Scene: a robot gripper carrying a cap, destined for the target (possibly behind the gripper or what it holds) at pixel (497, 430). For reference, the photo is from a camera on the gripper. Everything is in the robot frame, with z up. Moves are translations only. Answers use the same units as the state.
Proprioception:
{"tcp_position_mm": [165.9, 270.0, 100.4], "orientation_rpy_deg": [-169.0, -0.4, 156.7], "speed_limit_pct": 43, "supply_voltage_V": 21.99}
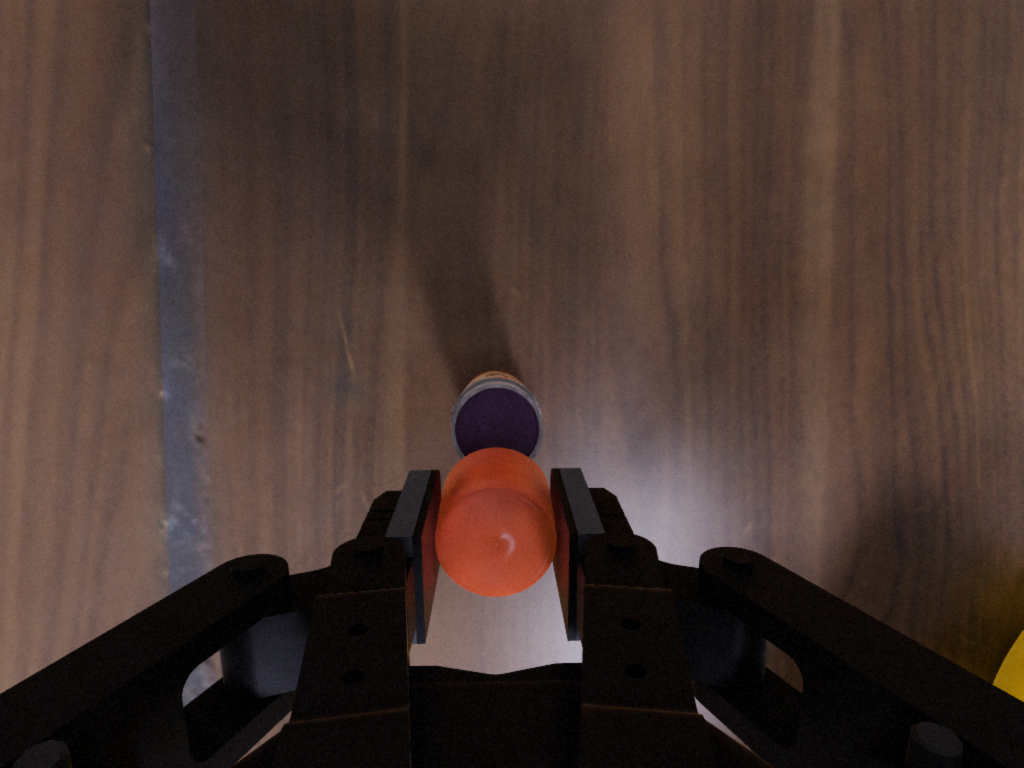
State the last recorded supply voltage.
21.99 V
